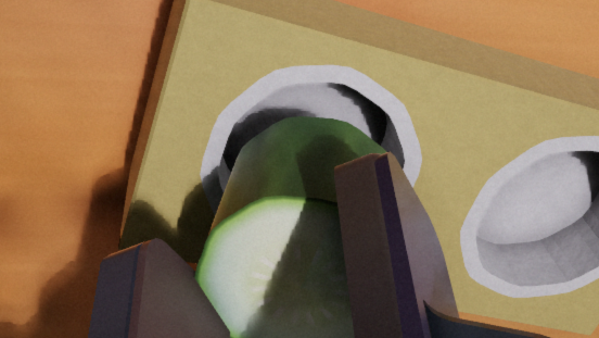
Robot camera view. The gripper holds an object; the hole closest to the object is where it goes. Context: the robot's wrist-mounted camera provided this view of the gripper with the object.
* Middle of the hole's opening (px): (311, 167)
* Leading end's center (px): (315, 197)
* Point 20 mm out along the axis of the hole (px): (330, 238)
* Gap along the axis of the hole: 5.6 mm
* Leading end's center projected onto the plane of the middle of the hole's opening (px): (310, 179)
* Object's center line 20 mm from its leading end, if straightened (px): (334, 277)
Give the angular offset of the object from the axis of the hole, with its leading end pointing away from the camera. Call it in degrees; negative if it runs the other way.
4
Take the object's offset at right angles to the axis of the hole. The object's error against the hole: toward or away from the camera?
Away
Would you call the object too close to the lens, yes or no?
No
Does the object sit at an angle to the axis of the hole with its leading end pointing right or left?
Right
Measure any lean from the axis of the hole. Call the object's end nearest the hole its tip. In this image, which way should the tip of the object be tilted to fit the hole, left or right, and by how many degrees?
Left, 13 degrees
